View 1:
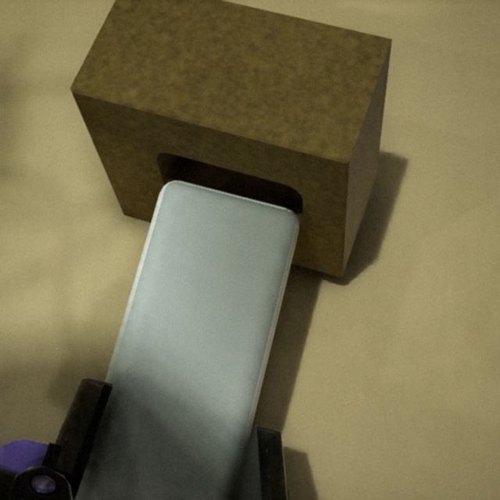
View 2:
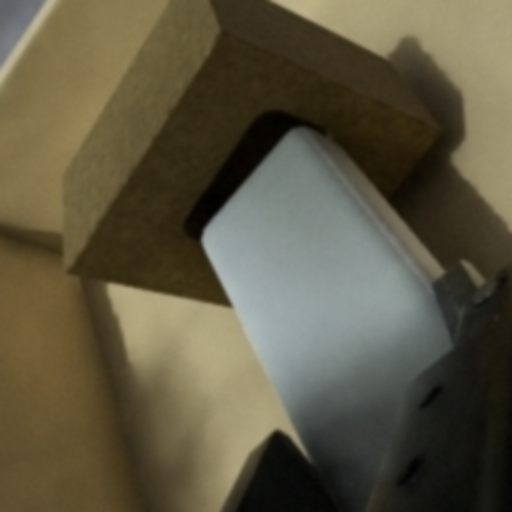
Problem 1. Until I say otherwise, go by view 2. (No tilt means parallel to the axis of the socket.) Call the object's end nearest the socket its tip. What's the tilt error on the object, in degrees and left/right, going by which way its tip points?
9° left
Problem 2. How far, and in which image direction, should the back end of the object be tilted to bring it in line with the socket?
9° to the left
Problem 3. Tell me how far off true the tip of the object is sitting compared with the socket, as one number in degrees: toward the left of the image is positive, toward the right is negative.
9°
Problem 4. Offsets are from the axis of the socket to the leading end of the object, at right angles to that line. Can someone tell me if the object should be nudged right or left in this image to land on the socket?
It should be nudged left.
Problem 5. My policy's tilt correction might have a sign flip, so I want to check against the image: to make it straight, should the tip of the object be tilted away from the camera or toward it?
The tip should be tilted away from the camera.
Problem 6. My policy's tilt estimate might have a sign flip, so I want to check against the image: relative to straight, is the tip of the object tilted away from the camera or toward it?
The tip is tilted toward the camera.
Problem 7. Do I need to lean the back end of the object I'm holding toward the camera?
Yes.
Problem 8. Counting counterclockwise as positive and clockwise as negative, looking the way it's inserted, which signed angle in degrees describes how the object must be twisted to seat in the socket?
11°
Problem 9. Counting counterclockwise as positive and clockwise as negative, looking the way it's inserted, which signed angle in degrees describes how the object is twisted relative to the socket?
-11°
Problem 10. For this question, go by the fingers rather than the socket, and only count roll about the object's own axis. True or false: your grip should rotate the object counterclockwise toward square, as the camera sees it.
False
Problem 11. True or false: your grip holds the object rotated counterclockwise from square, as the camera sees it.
True
